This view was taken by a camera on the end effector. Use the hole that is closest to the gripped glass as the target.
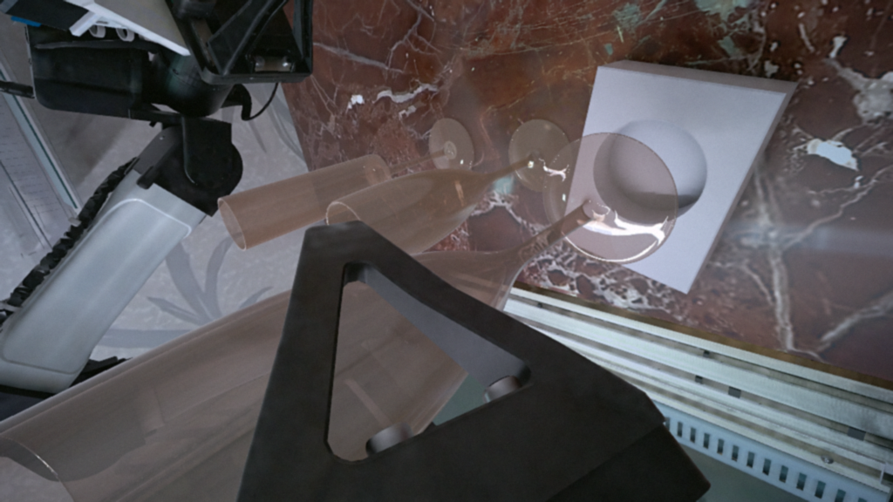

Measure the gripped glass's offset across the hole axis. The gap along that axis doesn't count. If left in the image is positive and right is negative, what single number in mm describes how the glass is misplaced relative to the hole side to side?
-10.0 mm
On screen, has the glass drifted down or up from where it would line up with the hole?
Up
